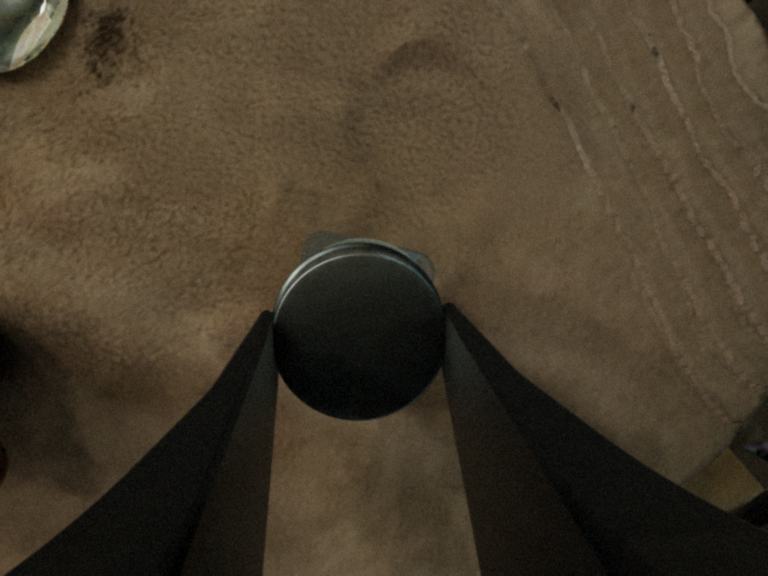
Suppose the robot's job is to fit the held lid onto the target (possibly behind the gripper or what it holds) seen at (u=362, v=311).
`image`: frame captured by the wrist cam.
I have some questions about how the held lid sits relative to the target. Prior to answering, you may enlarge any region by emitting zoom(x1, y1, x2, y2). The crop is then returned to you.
zoom(150, 140, 500, 490)
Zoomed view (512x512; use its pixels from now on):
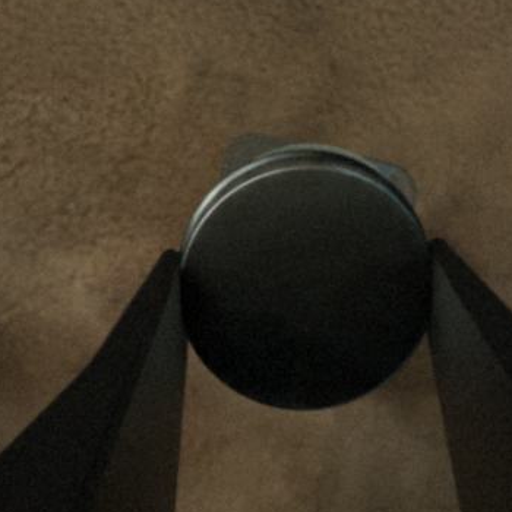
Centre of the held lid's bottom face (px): (305,274)
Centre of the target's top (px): (310,250)
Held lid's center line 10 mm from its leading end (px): (307,291)
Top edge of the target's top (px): (310,141)
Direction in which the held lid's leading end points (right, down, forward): [-0.08, -0.21, 0.97]
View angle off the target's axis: 4°
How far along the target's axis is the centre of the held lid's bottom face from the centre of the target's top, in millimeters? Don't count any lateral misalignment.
Unclear when looking along the axis: roughly 0 to 13 mm. A side view would settle it.
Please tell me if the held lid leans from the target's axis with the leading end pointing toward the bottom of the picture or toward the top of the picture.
Up
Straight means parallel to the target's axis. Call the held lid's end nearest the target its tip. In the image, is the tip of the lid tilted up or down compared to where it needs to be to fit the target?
up
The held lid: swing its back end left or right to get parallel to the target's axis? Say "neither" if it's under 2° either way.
neither
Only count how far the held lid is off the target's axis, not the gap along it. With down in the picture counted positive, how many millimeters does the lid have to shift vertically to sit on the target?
-4 mm
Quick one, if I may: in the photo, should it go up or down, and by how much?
Up, 4 mm
